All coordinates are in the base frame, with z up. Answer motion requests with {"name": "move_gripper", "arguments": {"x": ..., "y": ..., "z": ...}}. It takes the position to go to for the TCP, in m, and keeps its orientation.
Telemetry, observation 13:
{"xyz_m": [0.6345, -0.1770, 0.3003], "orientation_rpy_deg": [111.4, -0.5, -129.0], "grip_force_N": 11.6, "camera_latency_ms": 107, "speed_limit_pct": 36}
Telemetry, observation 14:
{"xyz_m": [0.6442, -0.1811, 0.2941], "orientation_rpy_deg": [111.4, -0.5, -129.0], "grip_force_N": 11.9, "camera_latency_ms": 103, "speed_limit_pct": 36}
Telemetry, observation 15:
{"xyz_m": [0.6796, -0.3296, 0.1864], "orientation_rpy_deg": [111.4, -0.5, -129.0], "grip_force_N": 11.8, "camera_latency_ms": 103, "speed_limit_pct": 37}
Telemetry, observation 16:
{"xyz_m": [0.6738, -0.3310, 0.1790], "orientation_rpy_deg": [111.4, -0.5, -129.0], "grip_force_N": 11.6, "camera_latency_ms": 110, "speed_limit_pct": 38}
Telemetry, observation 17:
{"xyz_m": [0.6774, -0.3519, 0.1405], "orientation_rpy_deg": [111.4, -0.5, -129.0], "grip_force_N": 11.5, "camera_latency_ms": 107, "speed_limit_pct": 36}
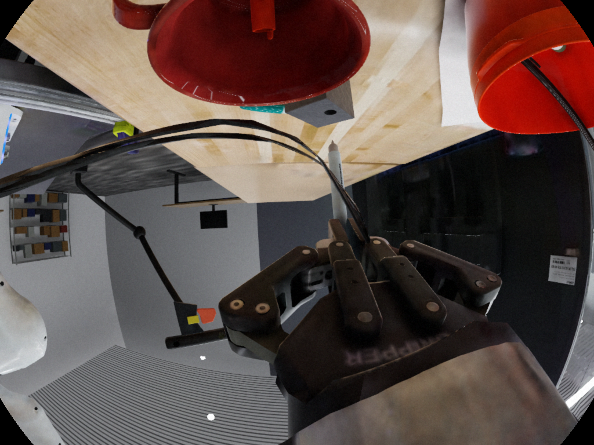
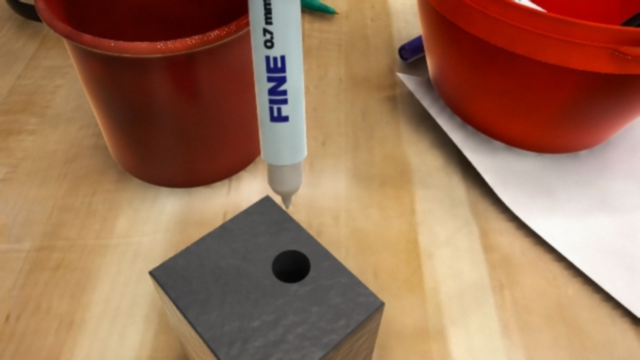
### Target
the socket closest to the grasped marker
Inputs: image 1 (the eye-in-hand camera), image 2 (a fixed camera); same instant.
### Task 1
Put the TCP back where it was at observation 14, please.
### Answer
{"name": "move_gripper", "arguments": {"x": 0.6442, "y": -0.1811, "z": 0.2941}}

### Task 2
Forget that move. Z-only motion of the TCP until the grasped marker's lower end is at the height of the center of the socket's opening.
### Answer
{"name": "move_gripper", "arguments": {"x": 0.6774, "y": -0.3519, "z": 0.1134}}

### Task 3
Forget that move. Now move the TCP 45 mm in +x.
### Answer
{"name": "move_gripper", "arguments": {"x": 0.7224, "y": -0.3519, "z": 0.1405}}
